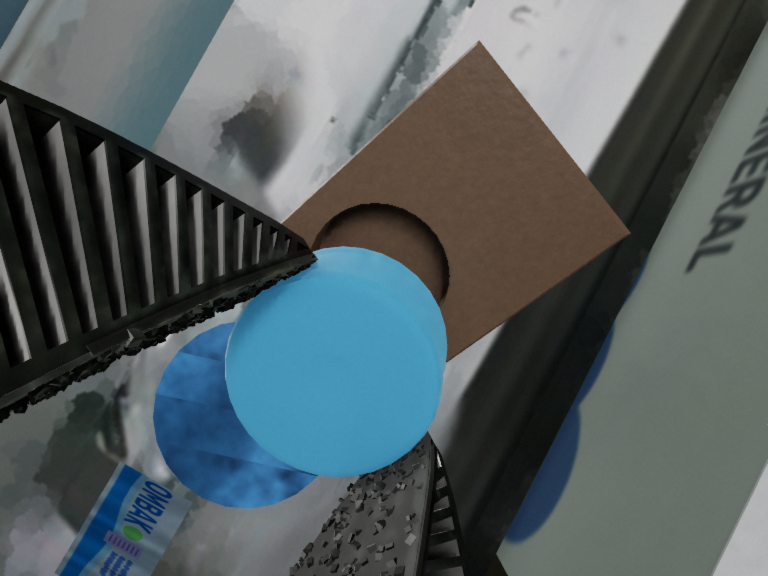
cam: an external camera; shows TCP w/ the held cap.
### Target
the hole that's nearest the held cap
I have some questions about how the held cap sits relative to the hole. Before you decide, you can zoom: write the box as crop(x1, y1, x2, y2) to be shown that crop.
crop(60, 30, 530, 500)
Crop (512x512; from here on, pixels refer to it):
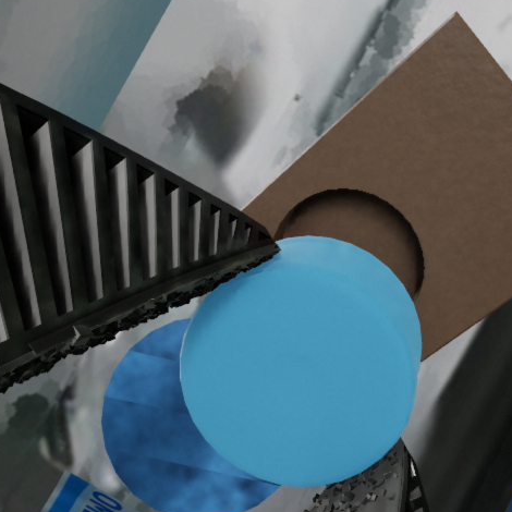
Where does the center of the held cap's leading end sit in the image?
[313, 341]
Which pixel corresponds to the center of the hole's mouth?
[345, 266]
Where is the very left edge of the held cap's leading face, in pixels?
[209, 336]
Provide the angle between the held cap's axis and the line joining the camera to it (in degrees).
23 deg
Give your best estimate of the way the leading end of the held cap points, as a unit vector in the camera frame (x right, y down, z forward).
[0.11, -0.26, 0.96]
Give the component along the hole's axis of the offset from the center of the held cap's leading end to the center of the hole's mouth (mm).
51.0 mm
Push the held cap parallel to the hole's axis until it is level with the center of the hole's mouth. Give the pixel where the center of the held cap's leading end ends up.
[366, 254]
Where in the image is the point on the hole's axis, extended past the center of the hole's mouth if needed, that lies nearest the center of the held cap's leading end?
[284, 358]
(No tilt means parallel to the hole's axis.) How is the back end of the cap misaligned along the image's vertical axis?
Tilted up
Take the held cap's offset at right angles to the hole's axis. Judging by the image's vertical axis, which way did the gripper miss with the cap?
Up
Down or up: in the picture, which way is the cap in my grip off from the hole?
up
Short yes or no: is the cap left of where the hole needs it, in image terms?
No
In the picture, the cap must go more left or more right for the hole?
More left
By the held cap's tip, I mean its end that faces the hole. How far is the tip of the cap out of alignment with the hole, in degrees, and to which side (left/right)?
4 degrees, left
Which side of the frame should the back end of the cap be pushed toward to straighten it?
Left
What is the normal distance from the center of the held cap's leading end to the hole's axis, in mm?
5.8 mm
